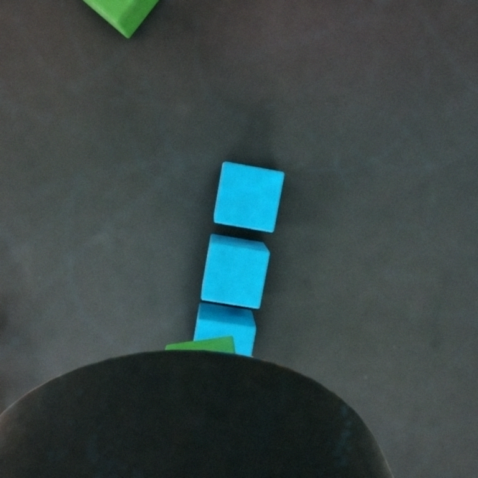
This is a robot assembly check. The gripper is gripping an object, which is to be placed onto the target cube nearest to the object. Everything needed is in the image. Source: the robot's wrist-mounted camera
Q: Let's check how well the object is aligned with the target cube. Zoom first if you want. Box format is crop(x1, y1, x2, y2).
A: crop(130, 300, 290, 460)
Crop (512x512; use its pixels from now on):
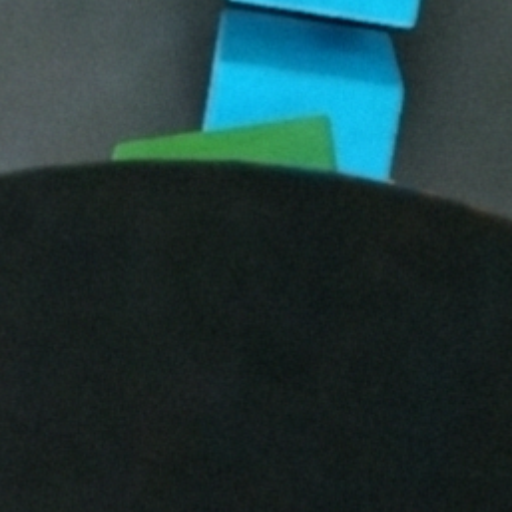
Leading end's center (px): [237, 228]
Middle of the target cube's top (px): [296, 162]
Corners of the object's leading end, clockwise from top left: [114, 142], [329, 109], [358, 312], [147, 345]
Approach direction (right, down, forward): [-0.05, -0.15, 0.99]
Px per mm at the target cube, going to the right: 6.3
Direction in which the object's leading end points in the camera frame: [-0.05, -0.13, 0.99]
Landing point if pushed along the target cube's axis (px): [241, 147]
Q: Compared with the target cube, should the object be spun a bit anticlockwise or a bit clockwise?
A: clockwise
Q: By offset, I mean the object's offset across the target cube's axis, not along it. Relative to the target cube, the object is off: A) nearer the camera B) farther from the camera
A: A
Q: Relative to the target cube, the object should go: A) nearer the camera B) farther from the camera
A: B
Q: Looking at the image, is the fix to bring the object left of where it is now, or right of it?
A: The fix is to bring it right.
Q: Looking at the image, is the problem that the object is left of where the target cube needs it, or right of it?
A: It's left of it.
